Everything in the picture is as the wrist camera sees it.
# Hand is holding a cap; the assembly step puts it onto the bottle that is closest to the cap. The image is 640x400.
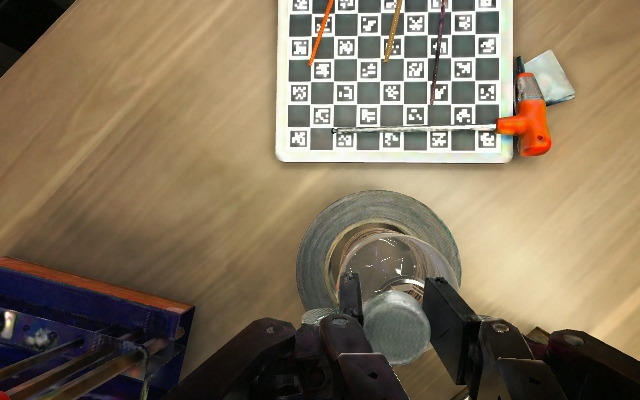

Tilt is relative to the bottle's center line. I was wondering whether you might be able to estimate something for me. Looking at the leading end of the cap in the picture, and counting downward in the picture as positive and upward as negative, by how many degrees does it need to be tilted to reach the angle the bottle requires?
+16°

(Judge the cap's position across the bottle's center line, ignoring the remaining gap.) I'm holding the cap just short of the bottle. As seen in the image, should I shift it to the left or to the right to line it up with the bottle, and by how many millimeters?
To the right, 8 mm

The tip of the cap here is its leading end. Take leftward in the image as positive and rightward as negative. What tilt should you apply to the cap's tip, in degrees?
-6°
